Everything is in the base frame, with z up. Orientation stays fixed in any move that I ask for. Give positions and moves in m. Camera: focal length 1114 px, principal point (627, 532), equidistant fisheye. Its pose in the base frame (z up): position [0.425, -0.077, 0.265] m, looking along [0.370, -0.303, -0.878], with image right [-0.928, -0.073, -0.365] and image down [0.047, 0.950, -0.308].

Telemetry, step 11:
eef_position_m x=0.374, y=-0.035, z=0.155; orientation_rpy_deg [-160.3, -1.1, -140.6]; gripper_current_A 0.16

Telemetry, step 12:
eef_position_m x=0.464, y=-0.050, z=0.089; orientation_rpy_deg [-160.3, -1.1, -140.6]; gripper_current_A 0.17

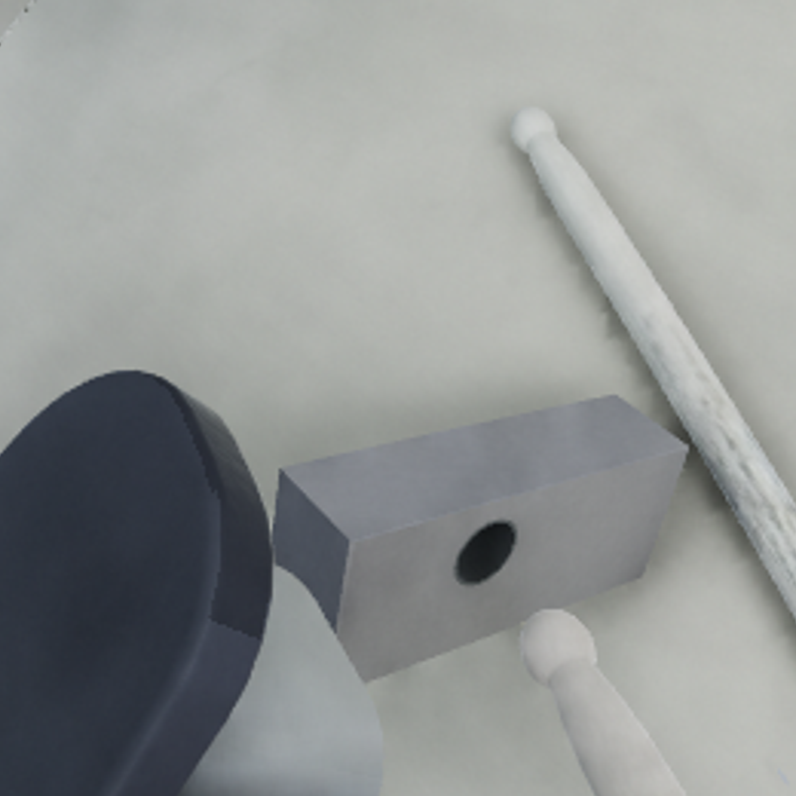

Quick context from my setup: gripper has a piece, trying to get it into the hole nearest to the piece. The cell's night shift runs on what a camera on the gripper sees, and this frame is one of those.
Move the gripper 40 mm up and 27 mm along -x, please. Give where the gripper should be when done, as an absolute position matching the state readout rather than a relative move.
x=0.437, y=-0.050, z=0.129
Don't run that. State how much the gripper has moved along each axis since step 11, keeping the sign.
x=0.090, y=-0.015, z=-0.066
